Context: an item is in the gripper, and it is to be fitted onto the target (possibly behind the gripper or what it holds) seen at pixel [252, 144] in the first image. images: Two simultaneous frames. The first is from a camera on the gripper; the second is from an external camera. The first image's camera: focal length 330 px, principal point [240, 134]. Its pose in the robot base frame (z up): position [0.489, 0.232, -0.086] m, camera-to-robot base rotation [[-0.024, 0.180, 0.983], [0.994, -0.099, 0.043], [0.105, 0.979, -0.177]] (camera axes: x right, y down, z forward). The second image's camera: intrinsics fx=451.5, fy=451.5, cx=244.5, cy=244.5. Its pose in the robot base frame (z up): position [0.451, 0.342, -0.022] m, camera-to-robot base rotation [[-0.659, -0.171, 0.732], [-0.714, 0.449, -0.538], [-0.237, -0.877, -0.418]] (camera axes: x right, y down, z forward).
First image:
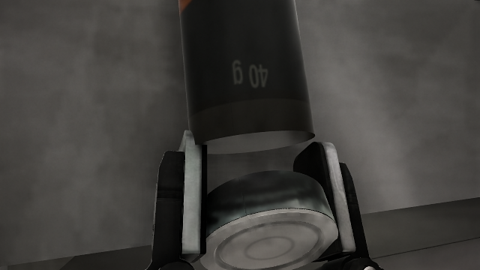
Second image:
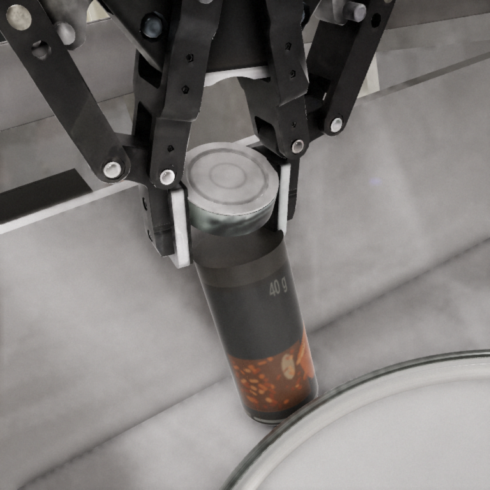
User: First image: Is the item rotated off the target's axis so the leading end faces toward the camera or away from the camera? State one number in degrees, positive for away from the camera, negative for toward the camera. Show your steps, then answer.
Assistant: If it were straight, the item would be seen about 93° from end-on
It's seen about 60° from end-on
Its tail end leans 93 - 60 = 33° toward the camera, so its leading end points away from the camera
=> 33
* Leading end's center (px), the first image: [261, 210]
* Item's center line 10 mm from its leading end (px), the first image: [267, 240]
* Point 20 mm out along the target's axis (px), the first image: [260, 206]
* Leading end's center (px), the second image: [224, 198]
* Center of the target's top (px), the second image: [237, 243]
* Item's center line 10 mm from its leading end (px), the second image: [227, 180]
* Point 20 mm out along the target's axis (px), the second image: [225, 201]
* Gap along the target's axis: 21.1 mm
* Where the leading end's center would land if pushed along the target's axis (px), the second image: [237, 244]
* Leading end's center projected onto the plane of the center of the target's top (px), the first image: [253, 144]
